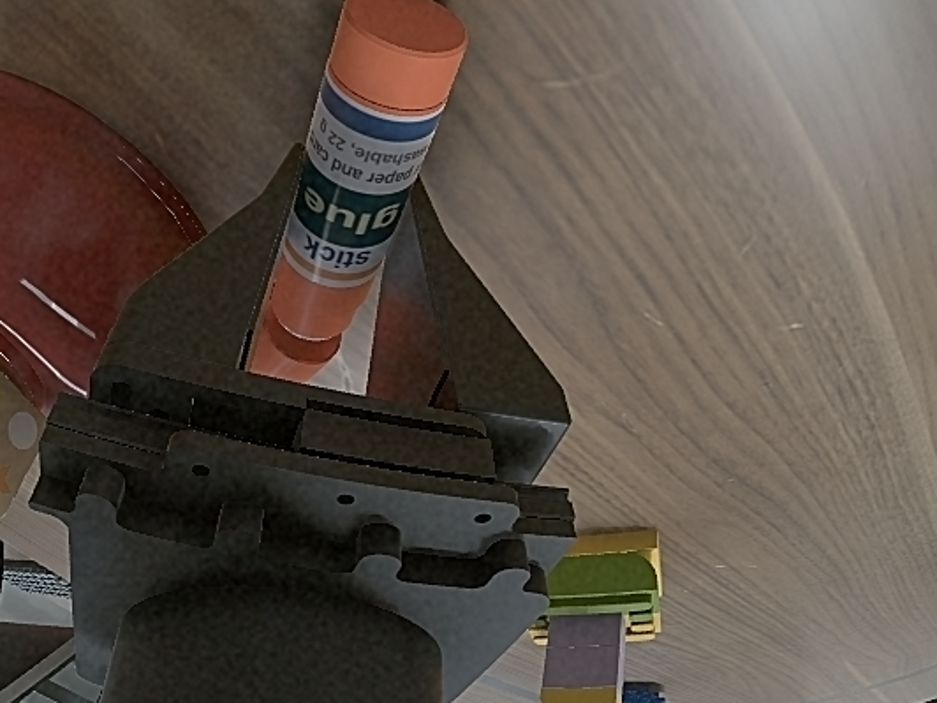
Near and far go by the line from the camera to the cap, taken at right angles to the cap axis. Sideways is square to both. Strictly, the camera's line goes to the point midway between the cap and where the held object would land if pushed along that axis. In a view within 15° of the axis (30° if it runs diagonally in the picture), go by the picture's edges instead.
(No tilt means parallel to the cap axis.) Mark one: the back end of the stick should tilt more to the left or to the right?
right

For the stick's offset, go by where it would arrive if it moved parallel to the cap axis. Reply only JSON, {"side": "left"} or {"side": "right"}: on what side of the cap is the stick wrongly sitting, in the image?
{"side": "left"}

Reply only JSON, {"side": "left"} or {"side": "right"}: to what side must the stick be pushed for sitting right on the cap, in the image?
{"side": "right"}

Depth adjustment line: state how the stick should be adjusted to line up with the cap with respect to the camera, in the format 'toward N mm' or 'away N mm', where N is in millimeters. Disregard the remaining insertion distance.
away 2.1 mm

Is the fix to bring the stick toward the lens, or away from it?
Away from the lens, 2.1 mm.
